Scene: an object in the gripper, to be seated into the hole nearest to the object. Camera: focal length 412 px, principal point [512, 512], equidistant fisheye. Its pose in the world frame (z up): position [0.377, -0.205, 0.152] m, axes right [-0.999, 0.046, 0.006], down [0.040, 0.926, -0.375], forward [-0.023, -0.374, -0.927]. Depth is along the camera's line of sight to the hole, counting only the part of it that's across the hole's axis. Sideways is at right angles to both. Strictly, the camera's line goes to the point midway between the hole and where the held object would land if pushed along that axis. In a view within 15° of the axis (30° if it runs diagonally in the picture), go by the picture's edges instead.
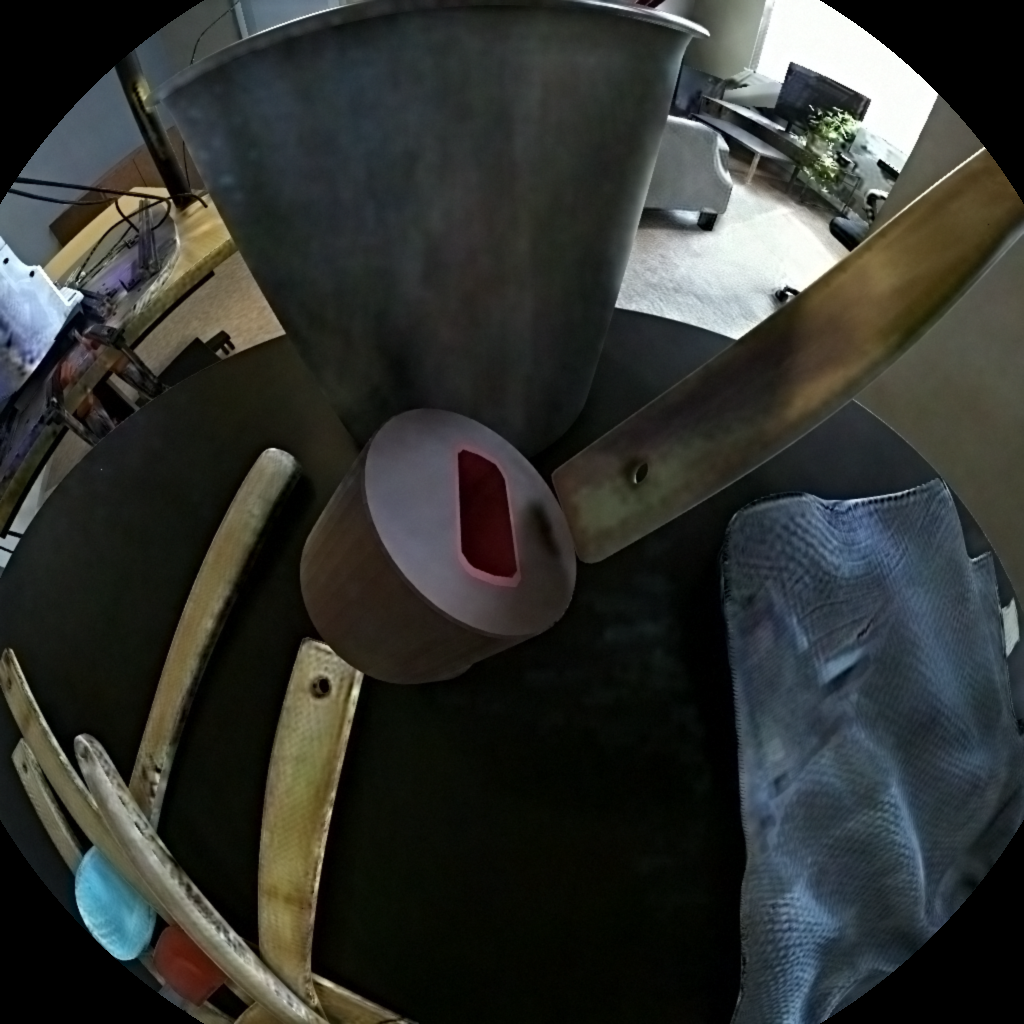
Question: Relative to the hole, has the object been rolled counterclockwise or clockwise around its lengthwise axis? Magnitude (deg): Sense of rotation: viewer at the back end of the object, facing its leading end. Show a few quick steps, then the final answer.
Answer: Across its leading end, its midline runs from [555, 476] to [585, 566]
Matched to the hole, that would run from [561, 479] to [579, 564]
So it's rolled about 10° counterclockwise
=> Counterclockwise, 10°
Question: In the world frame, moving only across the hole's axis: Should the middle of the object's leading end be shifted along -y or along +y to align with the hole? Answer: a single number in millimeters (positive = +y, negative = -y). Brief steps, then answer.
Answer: Move down in the image ≈ -12.4 mm, along [-0.57, 0.78, -0.27]
Move farther from the camera ≈ -15.9 mm, along [-0.51, -0.59, -0.63]
y: -12.4 × 0.78 + -15.9 × -0.59 = -0.3 mm
=> -0.3
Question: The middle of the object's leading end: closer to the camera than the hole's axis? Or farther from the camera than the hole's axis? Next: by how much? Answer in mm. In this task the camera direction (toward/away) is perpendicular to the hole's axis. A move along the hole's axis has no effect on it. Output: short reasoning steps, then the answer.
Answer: Leading end at [570, 519], hole at [485, 509]
Gap along the axis ≈ 5.2 mm
Pushed straight in, it lands at [554, 529]
Its miss has a component of 42.0 px farther from the camera
Scale that way ≈ 2.65 px/mm
Offset = 42.0 / 2.65 = 15.8 mm
=> Farther, 15.8 mm
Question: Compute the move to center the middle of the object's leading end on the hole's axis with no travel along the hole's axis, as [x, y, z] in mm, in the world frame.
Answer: [15.2, -0.4, 13.3]
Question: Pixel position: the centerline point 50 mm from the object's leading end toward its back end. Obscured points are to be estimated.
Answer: [759, 383]
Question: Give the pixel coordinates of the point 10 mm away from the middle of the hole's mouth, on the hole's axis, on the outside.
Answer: [518, 482]
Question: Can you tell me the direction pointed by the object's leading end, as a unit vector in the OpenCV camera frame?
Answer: [-0.64, 0.50, 0.58]
